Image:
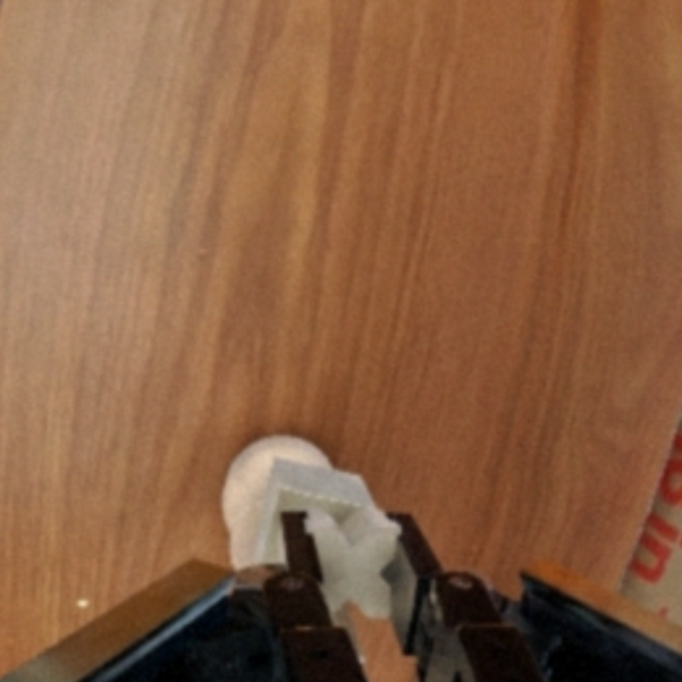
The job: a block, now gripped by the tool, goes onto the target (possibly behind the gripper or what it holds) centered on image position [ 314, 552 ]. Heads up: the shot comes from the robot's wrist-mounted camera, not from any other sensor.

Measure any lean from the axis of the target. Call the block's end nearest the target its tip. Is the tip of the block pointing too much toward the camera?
No

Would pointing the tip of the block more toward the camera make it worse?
No

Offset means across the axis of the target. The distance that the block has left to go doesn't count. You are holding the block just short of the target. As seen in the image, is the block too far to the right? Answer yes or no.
Yes
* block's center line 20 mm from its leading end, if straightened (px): (346, 584)
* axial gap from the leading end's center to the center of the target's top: 4.0 mm

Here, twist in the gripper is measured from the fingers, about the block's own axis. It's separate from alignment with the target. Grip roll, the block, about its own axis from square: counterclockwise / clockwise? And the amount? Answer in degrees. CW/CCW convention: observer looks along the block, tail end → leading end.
clockwise, 0.2 degrees

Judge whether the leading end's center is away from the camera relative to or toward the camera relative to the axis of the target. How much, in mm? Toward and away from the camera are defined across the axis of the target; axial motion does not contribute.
toward, 1.0 mm
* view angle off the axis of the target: 27.5 degrees
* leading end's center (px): (337, 549)
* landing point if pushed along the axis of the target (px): (335, 543)

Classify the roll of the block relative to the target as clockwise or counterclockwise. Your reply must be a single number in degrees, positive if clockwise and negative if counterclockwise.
-11.1
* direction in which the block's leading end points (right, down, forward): [0.01, -0.09, 1.00]

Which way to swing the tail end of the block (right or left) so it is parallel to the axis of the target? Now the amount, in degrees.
left, 3.9 degrees
